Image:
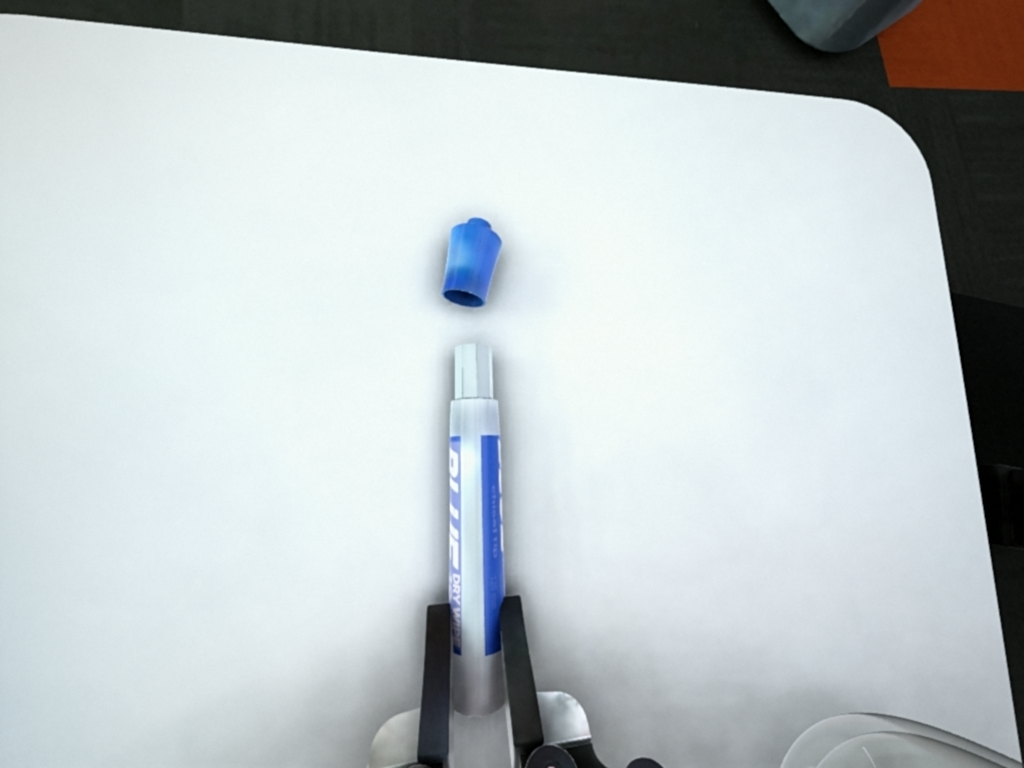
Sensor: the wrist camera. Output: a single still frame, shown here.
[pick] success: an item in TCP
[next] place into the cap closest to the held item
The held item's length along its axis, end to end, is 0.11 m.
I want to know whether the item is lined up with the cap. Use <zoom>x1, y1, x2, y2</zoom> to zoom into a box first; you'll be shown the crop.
<zoom>380, 270, 590, 480</zoom>
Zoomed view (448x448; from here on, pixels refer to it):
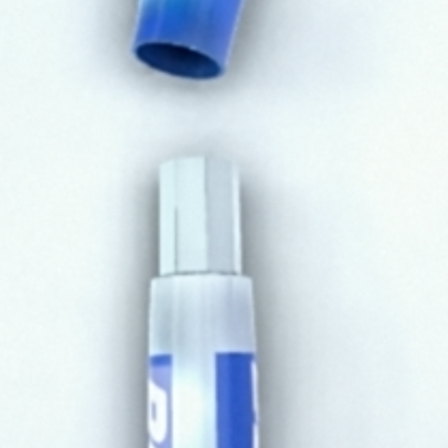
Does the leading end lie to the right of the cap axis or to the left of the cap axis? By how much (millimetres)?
Right, 6.9 mm
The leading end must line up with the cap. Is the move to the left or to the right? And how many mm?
Left, 6.9 mm
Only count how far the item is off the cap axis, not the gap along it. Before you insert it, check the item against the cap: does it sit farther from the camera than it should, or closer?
Farther
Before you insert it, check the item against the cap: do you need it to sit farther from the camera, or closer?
Closer
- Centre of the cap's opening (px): [178, 61]
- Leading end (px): [199, 166]
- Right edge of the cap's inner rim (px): [221, 71]
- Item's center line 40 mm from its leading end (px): [203, 414]
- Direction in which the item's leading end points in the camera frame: [-0.03, -0.99, 0.16]
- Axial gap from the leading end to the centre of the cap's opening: 16.3 mm
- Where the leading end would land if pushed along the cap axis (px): [218, 74]
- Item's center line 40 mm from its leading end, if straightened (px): [149, 410]
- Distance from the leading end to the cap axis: 7.2 mm
